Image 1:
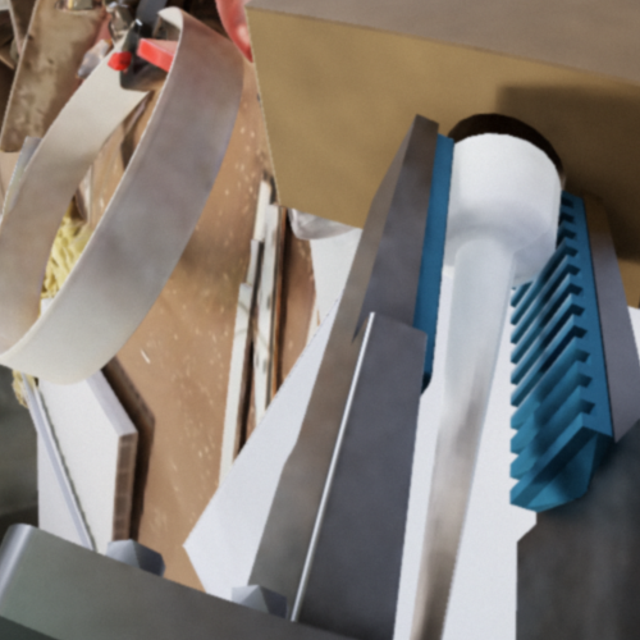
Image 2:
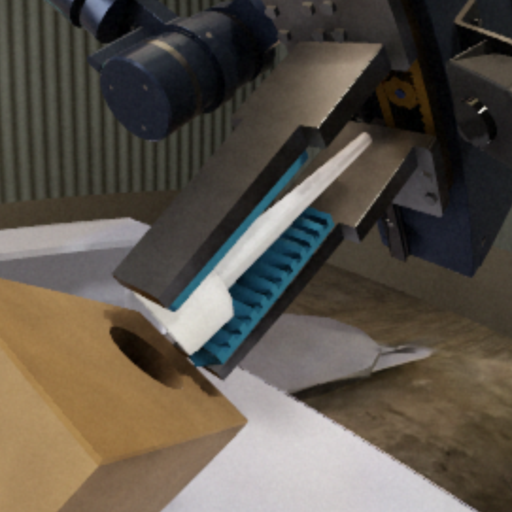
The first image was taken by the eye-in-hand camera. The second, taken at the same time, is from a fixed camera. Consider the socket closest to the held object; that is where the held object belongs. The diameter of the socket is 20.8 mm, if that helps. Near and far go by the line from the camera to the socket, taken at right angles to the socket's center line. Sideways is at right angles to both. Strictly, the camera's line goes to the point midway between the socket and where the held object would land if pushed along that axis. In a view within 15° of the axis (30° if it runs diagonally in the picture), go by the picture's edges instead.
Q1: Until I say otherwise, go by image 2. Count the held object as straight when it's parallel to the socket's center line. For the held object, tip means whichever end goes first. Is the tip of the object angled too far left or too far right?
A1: Too far left
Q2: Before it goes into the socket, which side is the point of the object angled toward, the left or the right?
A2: It's angled toward the left.
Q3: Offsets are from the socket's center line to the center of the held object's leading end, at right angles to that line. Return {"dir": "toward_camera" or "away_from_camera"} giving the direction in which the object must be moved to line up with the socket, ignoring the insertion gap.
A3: {"dir": "toward_camera"}
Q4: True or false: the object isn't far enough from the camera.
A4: False
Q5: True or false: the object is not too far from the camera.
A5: False
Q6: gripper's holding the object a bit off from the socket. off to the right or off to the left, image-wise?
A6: to the left
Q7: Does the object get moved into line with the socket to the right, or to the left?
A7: right
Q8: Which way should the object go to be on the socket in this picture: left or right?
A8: right
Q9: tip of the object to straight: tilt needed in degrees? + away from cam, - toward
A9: +13.6°
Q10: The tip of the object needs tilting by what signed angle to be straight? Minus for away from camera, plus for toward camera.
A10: -13.6°
